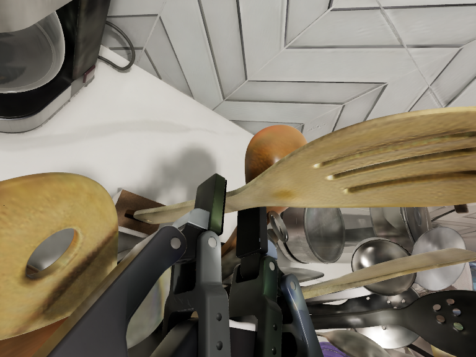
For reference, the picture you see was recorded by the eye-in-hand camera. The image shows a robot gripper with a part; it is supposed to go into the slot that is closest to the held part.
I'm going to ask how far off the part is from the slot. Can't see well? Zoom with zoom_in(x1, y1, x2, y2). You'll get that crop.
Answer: zoom_in(100, 170, 200, 270)
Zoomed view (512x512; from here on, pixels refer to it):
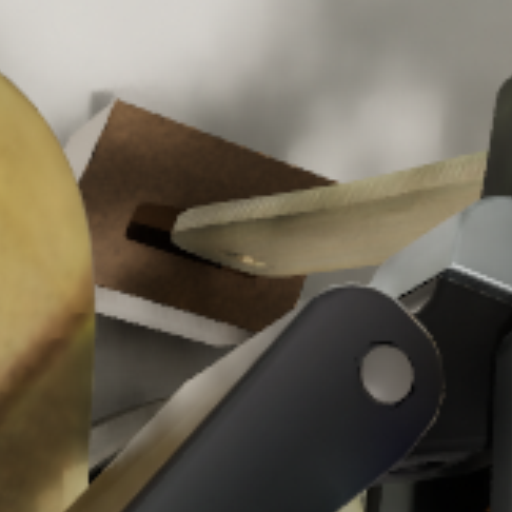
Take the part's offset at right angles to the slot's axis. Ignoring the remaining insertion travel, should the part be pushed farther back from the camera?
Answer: No.
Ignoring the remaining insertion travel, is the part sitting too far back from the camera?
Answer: Yes.
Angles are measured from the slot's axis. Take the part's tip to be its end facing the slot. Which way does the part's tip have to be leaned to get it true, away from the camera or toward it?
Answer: Away
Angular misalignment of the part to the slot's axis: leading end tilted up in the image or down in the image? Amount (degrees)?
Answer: Up, 2°
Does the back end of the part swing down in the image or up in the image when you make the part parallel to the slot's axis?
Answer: Up
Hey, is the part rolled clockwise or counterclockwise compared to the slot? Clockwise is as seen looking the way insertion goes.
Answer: Clockwise
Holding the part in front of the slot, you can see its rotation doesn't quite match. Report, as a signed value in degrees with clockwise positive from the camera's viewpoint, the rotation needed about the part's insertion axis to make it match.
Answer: -3 degrees
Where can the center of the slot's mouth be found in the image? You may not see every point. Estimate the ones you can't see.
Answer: [200, 238]
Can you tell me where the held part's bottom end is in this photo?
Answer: [212, 248]
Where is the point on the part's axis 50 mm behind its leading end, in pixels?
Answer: [297, 229]
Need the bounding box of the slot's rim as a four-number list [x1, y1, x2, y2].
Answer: [125, 203, 267, 278]
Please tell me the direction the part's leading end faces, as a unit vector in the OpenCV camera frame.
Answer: [-0.66, 0.20, 0.73]
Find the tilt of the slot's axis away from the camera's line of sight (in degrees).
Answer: 15°
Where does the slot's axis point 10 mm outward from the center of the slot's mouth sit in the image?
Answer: [212, 234]
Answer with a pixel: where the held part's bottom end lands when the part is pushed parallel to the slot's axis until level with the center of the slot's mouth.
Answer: [212, 248]
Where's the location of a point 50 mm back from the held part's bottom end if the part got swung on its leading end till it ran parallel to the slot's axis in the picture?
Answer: [282, 227]
